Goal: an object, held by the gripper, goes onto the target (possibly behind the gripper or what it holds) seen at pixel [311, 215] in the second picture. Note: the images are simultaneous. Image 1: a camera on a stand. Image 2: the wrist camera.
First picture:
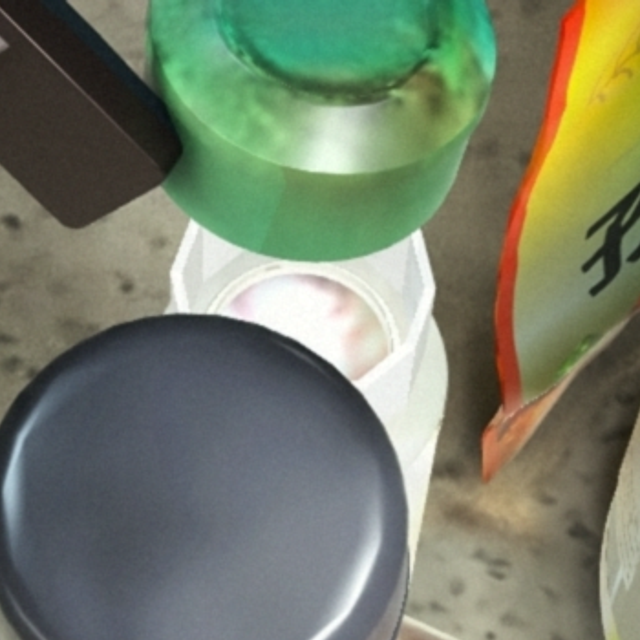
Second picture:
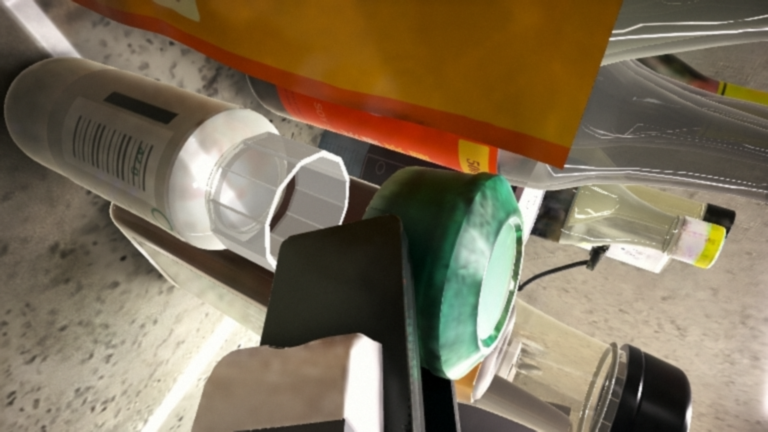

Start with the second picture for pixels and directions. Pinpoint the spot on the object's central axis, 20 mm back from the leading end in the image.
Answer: (488, 278)
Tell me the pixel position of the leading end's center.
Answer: (398, 256)
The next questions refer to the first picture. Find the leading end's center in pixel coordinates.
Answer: (297, 128)
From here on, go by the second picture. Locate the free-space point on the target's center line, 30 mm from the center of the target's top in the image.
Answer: (415, 258)
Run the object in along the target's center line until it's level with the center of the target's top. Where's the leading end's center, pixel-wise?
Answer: (296, 213)
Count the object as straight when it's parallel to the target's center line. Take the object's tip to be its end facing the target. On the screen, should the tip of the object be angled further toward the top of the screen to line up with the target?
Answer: Yes
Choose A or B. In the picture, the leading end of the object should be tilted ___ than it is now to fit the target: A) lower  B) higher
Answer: B
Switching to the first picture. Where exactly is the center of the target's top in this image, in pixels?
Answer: (302, 280)
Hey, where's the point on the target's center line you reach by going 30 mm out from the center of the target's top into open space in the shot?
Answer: (309, 169)
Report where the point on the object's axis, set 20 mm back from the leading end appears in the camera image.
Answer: (326, 24)
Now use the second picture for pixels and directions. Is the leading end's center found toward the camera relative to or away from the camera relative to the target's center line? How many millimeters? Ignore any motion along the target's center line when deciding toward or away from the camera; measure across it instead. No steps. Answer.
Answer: toward, 6.4 mm
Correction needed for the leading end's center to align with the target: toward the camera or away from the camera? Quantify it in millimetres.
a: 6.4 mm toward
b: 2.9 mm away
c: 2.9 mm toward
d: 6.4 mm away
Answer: d
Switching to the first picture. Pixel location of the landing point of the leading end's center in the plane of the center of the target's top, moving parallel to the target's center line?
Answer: (291, 236)
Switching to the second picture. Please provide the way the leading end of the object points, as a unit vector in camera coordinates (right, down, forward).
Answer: [-0.85, -0.17, 0.49]
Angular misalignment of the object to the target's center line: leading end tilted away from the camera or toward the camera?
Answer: away
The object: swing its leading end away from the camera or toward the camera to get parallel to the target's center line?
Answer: toward
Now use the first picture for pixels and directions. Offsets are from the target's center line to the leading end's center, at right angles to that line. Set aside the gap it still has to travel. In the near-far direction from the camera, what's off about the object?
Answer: It's too far from the camera.
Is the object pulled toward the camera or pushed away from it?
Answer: pushed
